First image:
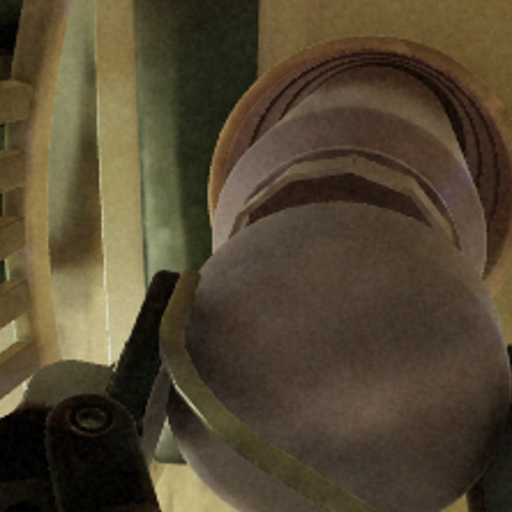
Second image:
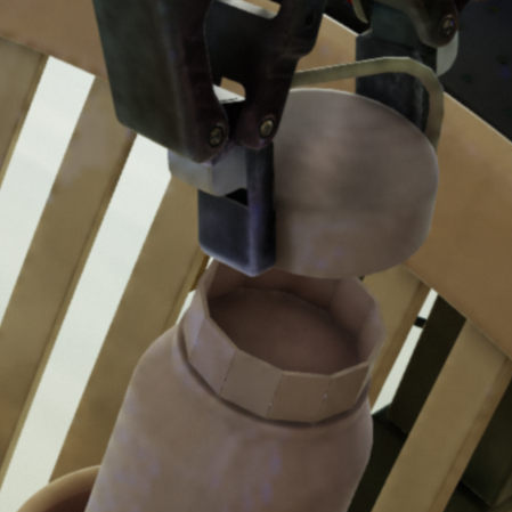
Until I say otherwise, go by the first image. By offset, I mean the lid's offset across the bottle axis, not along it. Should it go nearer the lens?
Yes
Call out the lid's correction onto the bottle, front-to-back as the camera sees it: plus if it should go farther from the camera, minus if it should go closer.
-2 mm
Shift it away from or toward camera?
Toward
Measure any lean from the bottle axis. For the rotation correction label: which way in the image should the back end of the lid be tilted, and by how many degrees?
Left, 3°
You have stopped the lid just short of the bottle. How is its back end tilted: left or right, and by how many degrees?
Right, 3°
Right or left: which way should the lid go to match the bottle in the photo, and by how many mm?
Left, 3 mm
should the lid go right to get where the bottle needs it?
no
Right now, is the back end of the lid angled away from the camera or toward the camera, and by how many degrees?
Away from the camera, 9 degrees
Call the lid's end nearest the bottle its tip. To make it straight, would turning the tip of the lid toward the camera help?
No
